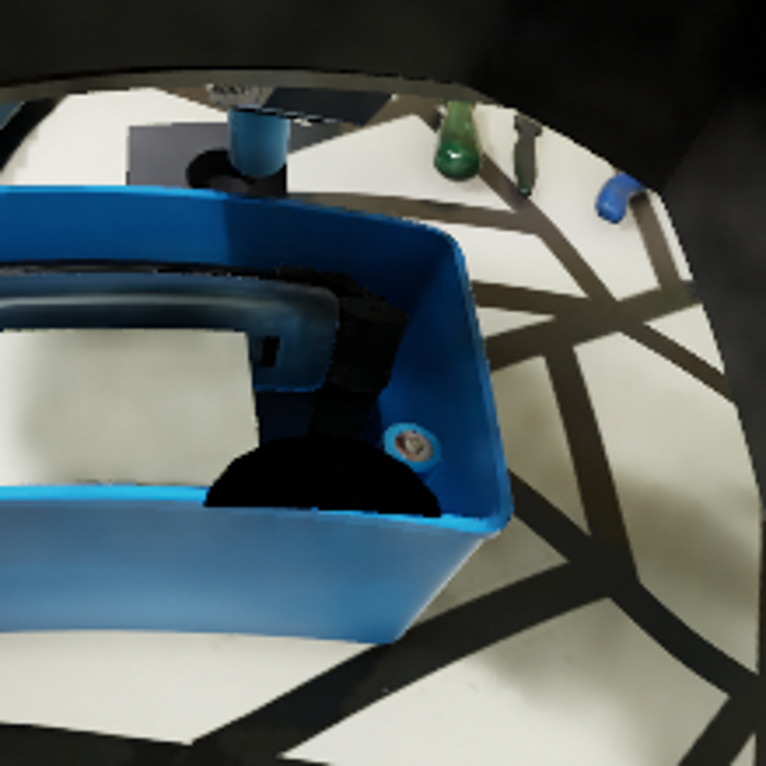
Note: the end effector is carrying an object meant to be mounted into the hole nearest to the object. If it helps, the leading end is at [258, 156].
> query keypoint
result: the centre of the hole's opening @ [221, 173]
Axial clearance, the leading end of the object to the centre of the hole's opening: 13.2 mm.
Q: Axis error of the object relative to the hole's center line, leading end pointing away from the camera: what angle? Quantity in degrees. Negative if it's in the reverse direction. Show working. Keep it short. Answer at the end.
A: Leading end at [258, 156]
30 mm back along its center line: [258, 116]
If it were straight, that would be at [260, 111]
The difference has a component of 4.6 px nearer to the camera
At about 2.32 px/mm, that's 4.6 / 2.32 = 2.0 mm
Its tail end leans asin(2.0 / 30) = 4° that way, so its leading end points further from the camera
So: 4
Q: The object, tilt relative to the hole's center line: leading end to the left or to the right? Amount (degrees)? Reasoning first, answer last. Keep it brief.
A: Leading end at [258, 156]
30 mm back along its center line: [258, 116]
If it were straight, that would be at [260, 111]
The difference has a component of 1.6 px to the left
At about 3.42 px/mm, that's 1.6 / 3.42 = 0.5 mm
Its tail end leans asin(0.5 / 30) = 1° that way, so its leading end points to the right
So: Right, 1°
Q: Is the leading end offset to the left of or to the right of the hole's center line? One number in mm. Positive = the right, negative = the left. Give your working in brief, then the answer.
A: Leading end at [258, 156], hole at [221, 173]
Gap along the axis ≈ 13.2 mm
Pushed straight in, it lands at [257, 173]
Its miss has a component of 36.0 px to the right
Scale that way ≈ 3.0 px/mm
Offset = 36.0 / 3.0 = 12.0 mm
So: 12.0
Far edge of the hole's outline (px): [221, 148]
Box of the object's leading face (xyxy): [229, 135, 286, 177]
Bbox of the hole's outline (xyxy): [185, 148, 256, 200]
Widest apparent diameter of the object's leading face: 57 px
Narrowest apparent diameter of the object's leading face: 42 px
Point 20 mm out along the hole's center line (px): [220, 146]
